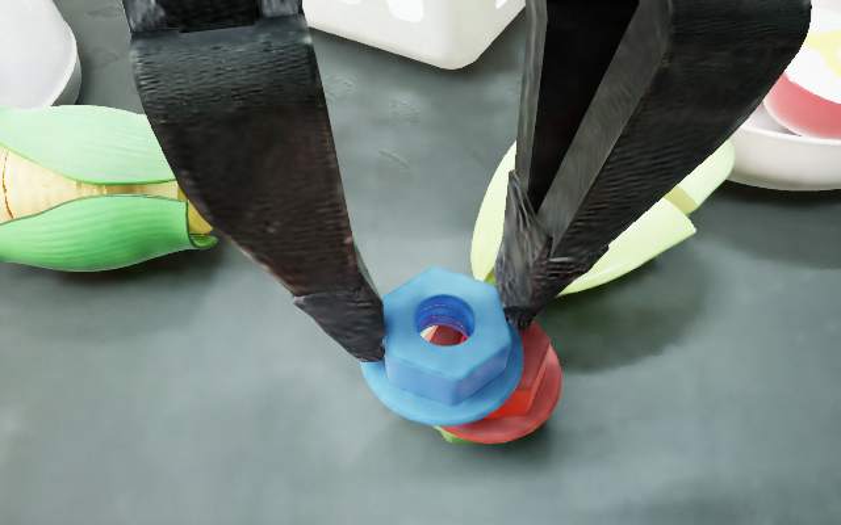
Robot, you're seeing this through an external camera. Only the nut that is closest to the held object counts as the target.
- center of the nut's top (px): (489, 343)
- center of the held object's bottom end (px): (441, 353)
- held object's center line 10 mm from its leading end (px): (444, 327)
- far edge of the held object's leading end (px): (446, 287)
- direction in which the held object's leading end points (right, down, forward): [-0.03, 0.62, 0.79]
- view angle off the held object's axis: 31°
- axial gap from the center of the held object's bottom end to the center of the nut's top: 1.4 mm
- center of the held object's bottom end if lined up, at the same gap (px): (489, 340)
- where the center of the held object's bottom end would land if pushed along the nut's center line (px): (441, 356)
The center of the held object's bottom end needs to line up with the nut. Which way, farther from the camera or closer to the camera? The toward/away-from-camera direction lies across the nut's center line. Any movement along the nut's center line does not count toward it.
farther
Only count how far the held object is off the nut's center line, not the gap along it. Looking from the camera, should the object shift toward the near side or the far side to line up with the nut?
Far side
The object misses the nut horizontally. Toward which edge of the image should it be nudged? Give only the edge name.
right
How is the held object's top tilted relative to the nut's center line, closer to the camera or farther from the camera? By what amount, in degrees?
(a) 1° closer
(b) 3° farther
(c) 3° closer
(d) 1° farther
c
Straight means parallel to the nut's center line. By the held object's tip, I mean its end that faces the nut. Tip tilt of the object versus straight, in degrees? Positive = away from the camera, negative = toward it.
+3°
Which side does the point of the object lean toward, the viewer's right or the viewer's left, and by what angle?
The viewer's left, 3°
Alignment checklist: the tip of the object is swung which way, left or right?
left
